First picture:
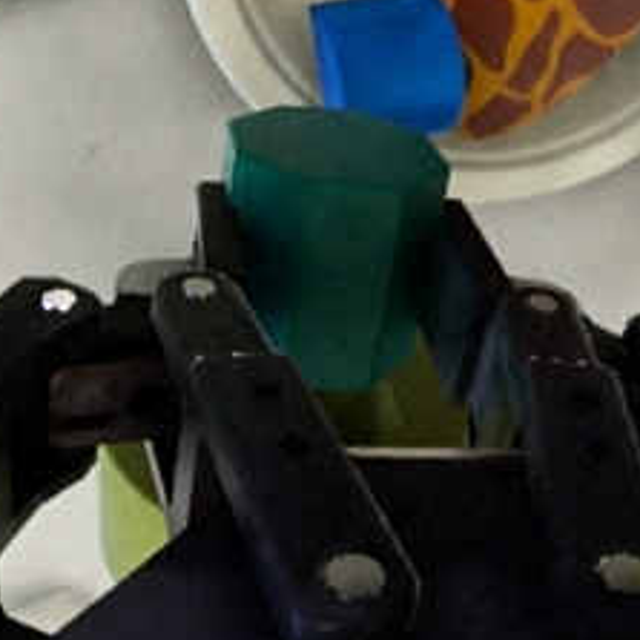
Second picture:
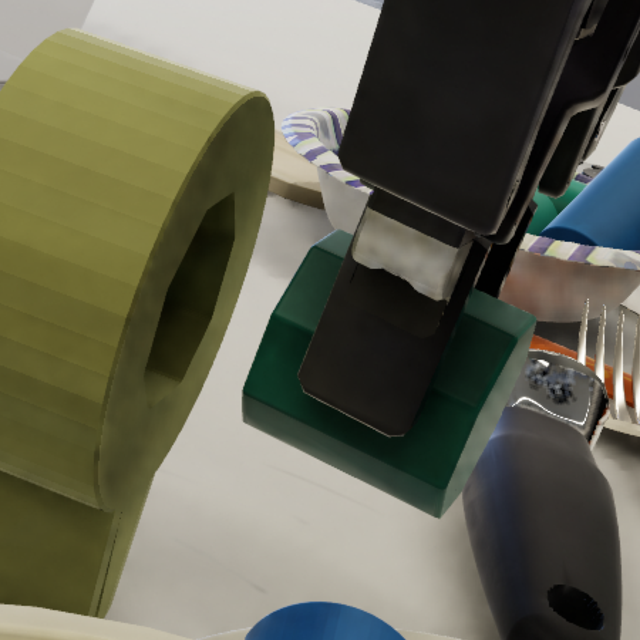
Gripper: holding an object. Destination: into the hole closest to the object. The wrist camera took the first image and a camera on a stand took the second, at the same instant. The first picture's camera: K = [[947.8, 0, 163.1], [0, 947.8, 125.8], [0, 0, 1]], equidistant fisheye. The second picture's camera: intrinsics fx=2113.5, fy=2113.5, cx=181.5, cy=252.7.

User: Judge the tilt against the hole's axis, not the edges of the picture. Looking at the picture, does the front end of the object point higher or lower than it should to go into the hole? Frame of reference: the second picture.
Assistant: higher

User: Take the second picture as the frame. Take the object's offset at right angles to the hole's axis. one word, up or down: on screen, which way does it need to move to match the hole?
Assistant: down

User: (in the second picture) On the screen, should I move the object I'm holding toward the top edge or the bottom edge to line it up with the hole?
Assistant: bottom
